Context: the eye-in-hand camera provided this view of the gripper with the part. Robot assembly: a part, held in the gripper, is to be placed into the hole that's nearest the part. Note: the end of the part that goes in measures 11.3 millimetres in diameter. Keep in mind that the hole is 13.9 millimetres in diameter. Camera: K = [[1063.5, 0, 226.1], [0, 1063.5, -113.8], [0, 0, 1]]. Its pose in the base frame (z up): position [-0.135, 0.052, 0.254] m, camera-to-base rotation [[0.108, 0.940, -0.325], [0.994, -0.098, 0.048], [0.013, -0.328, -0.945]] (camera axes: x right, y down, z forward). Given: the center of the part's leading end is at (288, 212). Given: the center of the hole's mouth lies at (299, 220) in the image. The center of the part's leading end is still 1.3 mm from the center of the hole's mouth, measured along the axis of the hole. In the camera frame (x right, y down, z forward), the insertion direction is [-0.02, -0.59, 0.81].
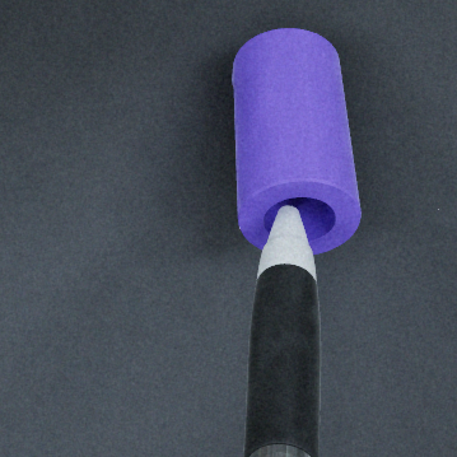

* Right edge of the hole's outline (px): (335, 217)
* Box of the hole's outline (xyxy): [263, 197, 335, 242]
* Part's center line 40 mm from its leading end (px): (283, 391)
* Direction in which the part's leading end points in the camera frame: [0.07, -0.41, 0.91]
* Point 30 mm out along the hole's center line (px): (312, 370)
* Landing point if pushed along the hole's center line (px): (288, 206)
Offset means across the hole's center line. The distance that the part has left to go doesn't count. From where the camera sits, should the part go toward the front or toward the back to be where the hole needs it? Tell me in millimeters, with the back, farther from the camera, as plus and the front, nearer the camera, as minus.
+4.4 mm
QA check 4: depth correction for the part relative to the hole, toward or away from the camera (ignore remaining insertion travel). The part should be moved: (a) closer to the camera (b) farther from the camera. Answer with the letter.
b
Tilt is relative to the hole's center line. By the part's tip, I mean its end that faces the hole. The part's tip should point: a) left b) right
a
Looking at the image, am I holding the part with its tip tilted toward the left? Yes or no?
No
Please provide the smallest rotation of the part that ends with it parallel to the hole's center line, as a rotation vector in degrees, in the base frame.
[-2, 12, 4]
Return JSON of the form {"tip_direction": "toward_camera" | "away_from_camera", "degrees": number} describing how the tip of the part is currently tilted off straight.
{"tip_direction": "away_from_camera", "degrees": 12}
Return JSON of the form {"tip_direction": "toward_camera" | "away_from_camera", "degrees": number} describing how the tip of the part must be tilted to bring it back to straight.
{"tip_direction": "toward_camera", "degrees": 12}
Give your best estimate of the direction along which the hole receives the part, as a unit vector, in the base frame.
[-0.82, 0.08, -0.57]
